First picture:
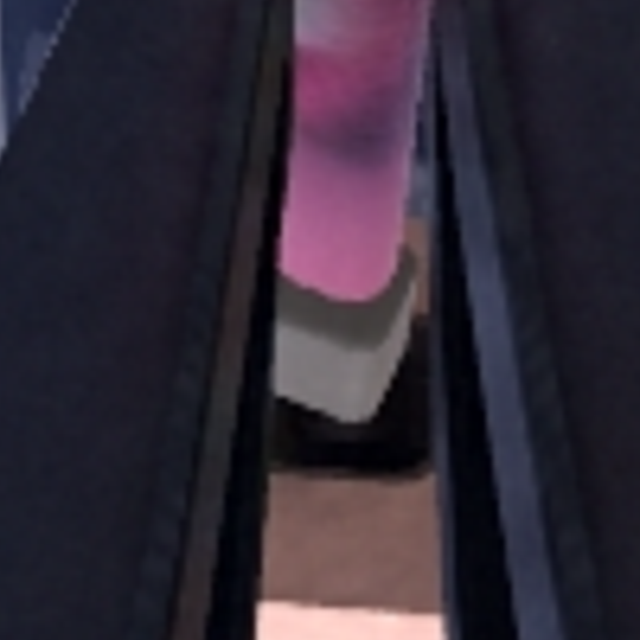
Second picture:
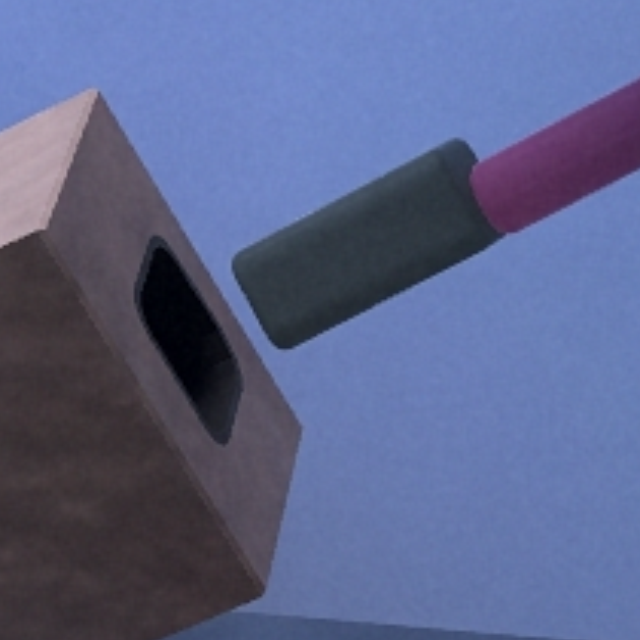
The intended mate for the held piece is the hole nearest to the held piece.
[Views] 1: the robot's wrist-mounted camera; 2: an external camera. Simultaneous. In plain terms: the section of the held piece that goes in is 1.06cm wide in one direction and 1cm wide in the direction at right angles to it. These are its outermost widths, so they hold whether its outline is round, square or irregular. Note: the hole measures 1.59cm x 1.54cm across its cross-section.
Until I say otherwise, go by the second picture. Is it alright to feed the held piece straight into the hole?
Not yet. Swing the held piece's back end 3° toward the bottom of the picture and 5° to the far side, pivoting on its leading end. Roll it 18° counterclockwise, as seen from its back end. Then guide it straight in.
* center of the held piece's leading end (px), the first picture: (334, 361)
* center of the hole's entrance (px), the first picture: (344, 391)
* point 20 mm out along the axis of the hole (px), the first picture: (335, 307)
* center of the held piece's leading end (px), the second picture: (266, 298)
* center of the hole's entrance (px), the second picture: (189, 338)
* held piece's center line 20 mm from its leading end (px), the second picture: (451, 202)
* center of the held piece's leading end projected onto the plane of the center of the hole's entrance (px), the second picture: (189, 333)
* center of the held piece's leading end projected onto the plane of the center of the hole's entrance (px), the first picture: (337, 393)
